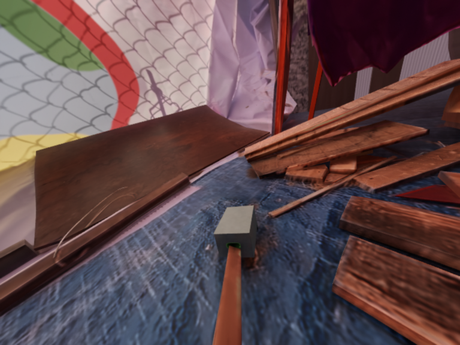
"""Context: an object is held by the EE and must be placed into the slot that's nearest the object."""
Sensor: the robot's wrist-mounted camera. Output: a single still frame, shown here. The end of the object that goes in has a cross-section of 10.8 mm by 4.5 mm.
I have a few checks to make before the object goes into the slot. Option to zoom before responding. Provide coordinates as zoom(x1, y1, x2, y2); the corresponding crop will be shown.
zoom(180, 220, 280, 320)
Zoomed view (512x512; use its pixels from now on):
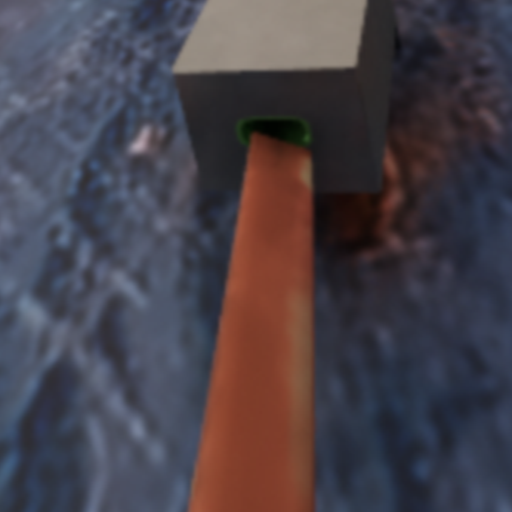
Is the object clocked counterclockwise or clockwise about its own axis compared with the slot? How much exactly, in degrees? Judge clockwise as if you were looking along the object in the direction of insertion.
Clockwise, 25.3°
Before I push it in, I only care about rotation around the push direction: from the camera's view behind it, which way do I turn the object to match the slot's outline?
Counterclockwise
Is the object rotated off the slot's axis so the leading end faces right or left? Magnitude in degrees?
Left, 4.6°
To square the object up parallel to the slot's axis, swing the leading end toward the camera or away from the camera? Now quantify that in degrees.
Toward, 15.4°
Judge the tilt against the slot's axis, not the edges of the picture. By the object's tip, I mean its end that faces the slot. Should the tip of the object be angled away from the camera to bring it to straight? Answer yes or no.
no
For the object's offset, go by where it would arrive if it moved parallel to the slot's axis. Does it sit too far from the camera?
No.
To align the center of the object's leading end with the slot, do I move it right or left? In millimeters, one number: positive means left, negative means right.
2
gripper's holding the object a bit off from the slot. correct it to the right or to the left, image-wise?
to the left
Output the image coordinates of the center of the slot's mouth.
(273, 132)
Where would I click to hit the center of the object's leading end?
(281, 142)
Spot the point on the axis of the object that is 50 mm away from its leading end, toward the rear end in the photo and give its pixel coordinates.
(256, 395)
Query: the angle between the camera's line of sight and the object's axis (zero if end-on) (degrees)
28.3°
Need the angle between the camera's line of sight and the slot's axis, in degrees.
42.9°
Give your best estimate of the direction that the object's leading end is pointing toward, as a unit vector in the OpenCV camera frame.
[0.09, -0.03, 1.00]
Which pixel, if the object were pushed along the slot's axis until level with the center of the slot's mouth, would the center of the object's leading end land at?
(286, 122)
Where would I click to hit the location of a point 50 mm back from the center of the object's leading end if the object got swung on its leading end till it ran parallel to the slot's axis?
(191, 482)
